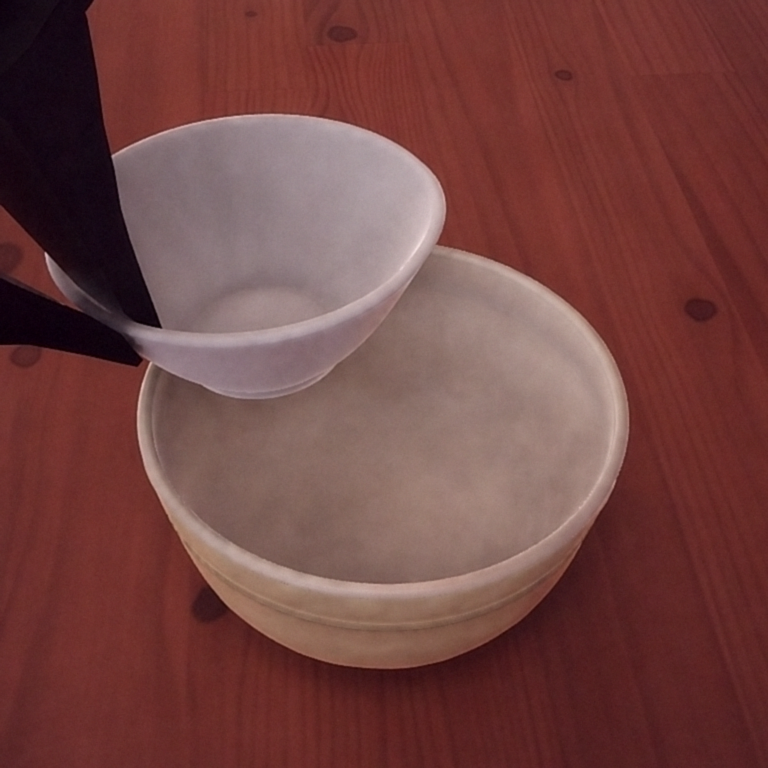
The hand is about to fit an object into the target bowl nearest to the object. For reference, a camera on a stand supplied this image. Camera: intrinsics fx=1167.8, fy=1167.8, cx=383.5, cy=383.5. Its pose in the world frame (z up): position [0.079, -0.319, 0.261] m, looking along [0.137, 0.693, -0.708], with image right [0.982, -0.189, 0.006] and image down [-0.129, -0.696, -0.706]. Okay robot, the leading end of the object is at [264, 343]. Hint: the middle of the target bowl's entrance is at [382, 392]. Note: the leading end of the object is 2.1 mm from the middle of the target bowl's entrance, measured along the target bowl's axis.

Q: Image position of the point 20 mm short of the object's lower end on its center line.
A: [254, 278]
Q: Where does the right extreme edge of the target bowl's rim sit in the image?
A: [611, 382]
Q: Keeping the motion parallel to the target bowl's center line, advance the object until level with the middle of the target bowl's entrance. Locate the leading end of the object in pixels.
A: [265, 349]
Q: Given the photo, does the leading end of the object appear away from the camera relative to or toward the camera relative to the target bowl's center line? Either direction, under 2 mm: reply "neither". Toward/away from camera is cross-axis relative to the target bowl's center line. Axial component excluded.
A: away
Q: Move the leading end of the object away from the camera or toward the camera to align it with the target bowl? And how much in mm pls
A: 16.4 mm toward
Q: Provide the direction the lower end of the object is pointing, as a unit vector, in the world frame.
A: [0.04, -0.05, -1.00]
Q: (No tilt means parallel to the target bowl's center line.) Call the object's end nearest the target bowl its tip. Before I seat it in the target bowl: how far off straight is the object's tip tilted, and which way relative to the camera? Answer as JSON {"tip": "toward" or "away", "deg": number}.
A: {"tip": "toward", "deg": 2.7}
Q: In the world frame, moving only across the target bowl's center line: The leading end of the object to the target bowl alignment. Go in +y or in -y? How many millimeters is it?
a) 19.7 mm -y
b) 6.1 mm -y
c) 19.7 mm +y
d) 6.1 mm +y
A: a
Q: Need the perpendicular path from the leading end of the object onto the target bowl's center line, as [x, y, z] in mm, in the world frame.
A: [25.7, -19.7, 0.0]
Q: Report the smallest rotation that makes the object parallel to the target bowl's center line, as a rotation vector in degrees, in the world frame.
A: [3, 2, 0]
